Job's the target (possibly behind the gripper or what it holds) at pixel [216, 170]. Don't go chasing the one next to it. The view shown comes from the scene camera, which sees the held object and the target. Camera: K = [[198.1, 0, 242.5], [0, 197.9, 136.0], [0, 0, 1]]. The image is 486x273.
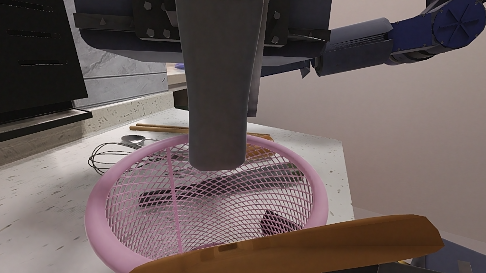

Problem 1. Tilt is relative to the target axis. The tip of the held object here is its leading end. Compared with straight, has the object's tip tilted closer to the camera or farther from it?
Farther from the camera.
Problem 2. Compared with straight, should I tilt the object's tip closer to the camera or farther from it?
Closer to the camera.
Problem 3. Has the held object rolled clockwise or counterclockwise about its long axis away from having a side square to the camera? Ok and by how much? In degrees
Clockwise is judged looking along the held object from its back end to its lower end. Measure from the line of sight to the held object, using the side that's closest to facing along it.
Counterclockwise, 4°
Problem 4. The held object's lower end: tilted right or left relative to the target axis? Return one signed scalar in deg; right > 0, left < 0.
-1
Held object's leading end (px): (217, 165)
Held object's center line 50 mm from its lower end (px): (219, 24)
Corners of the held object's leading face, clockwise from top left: (194, 160), (238, 158), (241, 170), (193, 172)
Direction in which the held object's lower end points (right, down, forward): [-0.07, 0.89, 0.45]
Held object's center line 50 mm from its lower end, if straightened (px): (217, 25)
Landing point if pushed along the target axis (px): (217, 169)
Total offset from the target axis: 1 mm
